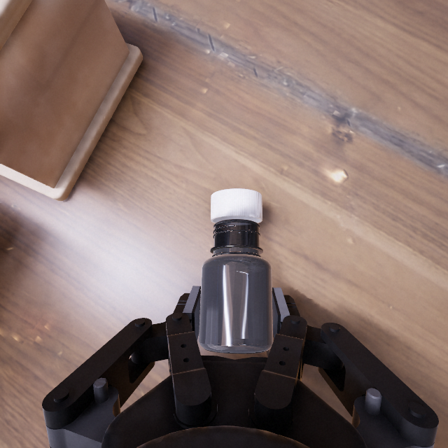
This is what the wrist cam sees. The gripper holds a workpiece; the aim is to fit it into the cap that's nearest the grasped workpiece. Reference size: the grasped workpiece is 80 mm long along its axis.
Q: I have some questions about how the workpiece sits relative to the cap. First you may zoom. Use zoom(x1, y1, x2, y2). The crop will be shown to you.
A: zoom(120, 210, 320, 410)
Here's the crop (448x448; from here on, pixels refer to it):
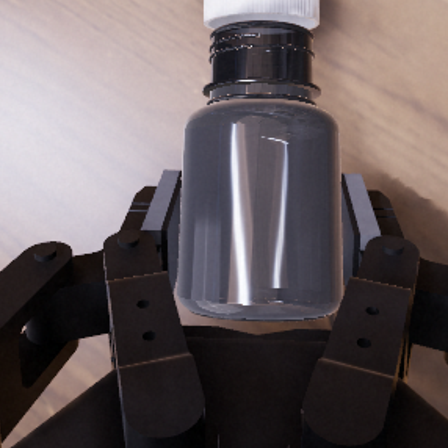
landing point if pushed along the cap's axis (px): (261, 23)
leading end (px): (261, 34)
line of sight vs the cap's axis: 79°
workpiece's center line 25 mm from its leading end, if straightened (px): (262, 115)

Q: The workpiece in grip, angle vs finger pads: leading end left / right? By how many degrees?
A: 0°
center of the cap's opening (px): (261, 24)
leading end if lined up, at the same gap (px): (261, 35)

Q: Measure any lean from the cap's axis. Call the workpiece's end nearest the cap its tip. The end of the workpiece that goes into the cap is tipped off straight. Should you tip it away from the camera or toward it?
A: toward
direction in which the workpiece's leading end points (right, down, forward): [0.02, -0.96, 0.29]
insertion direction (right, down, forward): [0.00, -0.98, 0.18]
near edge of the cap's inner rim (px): (261, 13)

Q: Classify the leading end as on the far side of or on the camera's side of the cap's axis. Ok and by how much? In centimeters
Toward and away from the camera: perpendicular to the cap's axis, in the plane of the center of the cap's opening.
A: Can't tell exactly from this view: probably between 1.10 cm to the camera's side and 0.10 cm to the far side. I'd look again from closer, or from another side.
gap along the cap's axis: 0.37 cm

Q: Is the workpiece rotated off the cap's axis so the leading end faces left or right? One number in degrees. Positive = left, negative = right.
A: -1
